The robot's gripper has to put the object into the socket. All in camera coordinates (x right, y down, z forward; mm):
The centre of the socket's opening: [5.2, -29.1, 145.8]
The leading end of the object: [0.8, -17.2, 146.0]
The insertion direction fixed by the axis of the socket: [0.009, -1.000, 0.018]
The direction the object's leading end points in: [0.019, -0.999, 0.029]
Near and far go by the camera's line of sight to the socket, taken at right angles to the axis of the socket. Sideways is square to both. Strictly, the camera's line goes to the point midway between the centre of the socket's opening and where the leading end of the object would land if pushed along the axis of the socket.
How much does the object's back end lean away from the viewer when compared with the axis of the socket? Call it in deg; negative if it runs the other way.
-1

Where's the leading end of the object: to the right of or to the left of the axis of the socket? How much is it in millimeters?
left, 4 mm

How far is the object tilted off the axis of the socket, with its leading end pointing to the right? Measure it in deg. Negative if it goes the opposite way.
+1
